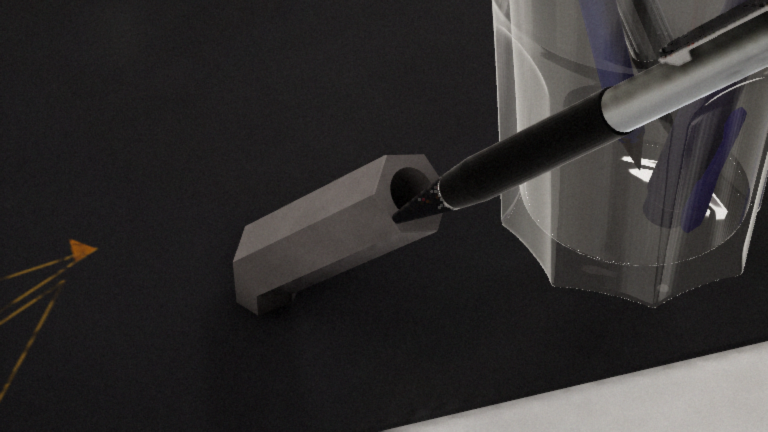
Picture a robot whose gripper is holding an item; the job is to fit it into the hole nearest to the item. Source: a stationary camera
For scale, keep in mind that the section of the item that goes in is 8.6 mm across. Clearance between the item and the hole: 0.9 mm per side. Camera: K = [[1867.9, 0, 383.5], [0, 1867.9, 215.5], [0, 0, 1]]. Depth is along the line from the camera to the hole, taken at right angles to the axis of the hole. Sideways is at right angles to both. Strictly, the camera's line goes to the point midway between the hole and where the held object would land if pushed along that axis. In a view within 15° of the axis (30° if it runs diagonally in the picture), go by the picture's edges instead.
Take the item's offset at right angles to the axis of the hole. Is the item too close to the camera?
Yes.
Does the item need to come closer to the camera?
No.
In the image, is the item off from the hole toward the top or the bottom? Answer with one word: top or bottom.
bottom
